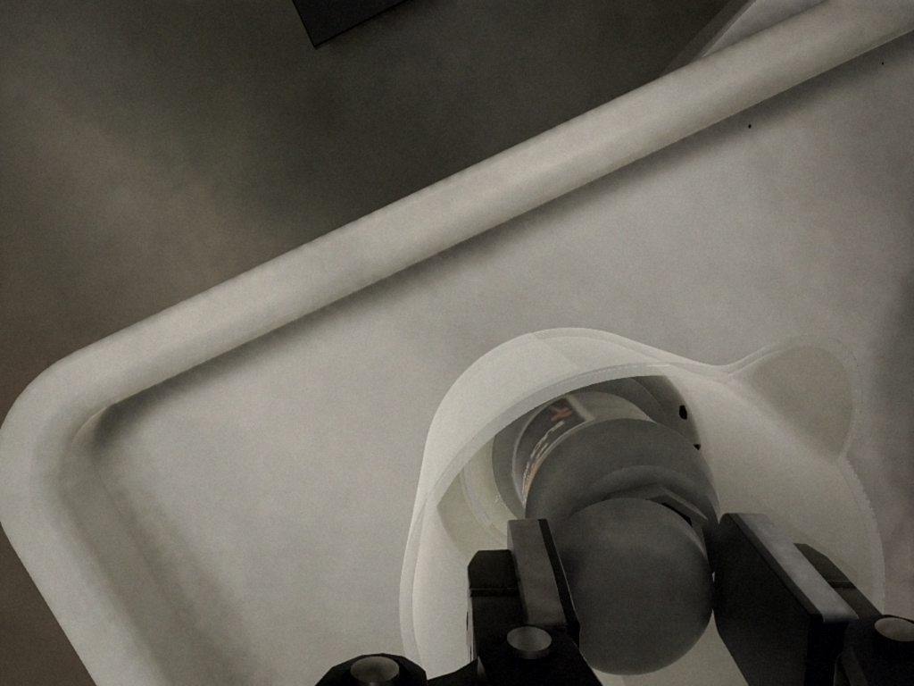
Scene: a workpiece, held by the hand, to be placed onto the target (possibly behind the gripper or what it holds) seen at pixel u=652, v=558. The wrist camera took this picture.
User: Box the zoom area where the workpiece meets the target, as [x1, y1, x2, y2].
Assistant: [460, 366, 780, 686]
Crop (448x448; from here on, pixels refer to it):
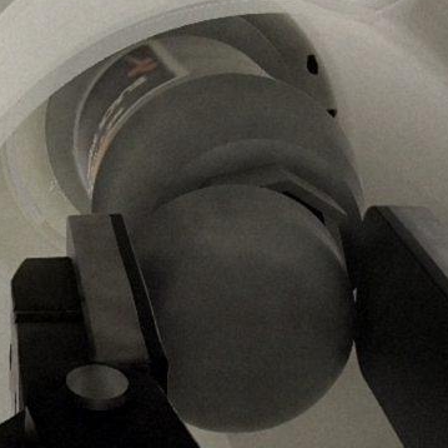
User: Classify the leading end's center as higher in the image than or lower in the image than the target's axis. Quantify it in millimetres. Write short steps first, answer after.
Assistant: Leading end at (227, 298), target at (269, 269)
Gap along the axis ≈ 6.5 mm
Pushed straight on, it lands at (215, 278)
Its miss has a component of 7.8 px down in the image
Scale that way ≈ 7.43 px/mm
Offset = 7.8 / 7.43 = 1.0 mm
Answer: Lower, 1.0 mm
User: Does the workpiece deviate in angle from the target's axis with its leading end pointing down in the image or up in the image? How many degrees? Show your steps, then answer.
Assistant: Leading end at (227, 298)
10 mm back along its center line: (245, 336)
If it were straight, that would be at (247, 332)
The difference has a component of 4.0 px down in the image
At about 8.13 px/mm, that's 4.0 / 8.13 = 0.5 mm
Its rear end leans asin(0.5 / 10) = 3° that way, so its leading end points up in the image
Answer: Up, 3°
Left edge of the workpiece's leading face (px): (107, 300)
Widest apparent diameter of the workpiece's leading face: 242 px
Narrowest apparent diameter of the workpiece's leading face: 220 px
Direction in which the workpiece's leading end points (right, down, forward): [-0.05, -0.21, 0.98]
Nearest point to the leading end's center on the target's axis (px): (283, 289)
